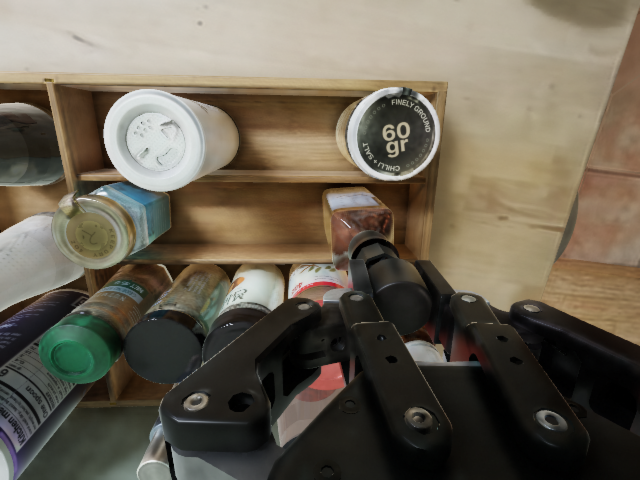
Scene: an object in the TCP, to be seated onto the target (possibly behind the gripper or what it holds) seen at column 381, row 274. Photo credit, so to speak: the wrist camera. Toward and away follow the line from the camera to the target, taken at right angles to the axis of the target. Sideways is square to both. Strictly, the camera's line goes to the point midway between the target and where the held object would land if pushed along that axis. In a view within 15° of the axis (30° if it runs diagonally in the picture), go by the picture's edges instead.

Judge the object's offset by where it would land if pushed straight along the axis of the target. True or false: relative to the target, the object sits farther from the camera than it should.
True
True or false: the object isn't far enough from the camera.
False
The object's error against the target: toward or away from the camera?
Away
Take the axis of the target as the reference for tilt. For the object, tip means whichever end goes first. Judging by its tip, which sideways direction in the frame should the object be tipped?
Left
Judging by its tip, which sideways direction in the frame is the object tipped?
Right
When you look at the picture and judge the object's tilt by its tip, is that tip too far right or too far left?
The tip is too far right.
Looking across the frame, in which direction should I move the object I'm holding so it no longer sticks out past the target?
To the left.
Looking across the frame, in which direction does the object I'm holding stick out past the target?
To the right.
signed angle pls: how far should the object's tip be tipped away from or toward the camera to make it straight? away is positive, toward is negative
+5°
